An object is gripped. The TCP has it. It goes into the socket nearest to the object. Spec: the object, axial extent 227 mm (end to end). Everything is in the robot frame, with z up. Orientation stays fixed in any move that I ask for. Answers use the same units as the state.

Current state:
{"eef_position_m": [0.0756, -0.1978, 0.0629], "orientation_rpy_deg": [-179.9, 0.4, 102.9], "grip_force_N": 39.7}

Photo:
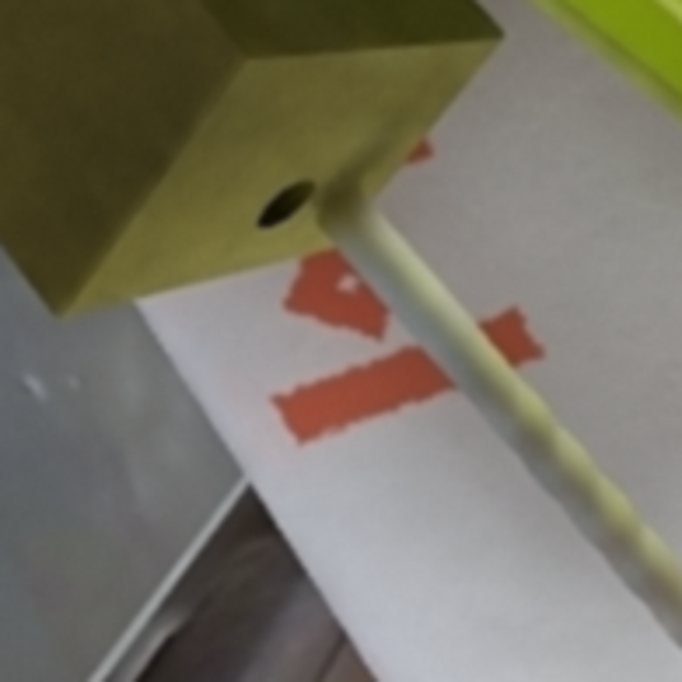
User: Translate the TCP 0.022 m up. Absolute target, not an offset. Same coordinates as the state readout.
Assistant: [0.0756, -0.1978, 0.0849]
